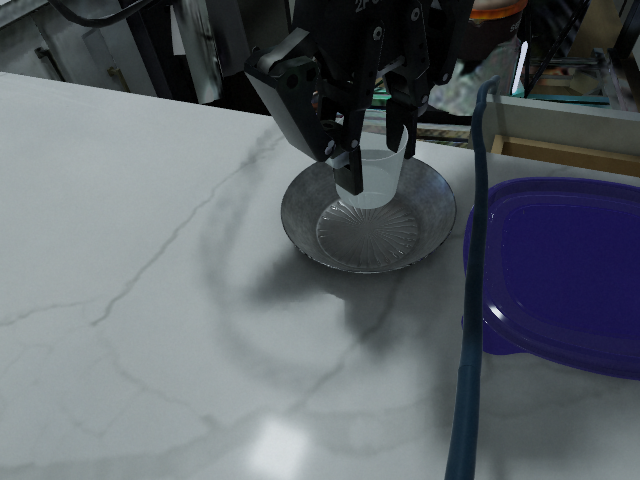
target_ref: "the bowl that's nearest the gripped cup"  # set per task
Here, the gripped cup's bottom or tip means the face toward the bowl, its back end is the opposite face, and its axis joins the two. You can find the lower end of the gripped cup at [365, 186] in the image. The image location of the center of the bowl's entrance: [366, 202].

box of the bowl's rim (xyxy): [282, 150, 454, 270]
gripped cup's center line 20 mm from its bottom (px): [367, 166]
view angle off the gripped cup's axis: 42°
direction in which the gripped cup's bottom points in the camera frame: [0.03, 0.58, 0.82]
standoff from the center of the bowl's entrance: 0.0248 m
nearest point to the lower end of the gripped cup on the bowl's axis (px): [366, 178]
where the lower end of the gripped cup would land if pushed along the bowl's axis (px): [366, 211]
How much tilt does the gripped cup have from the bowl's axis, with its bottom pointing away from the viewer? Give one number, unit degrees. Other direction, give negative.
6
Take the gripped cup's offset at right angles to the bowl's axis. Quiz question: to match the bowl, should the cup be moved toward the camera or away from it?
Away from it
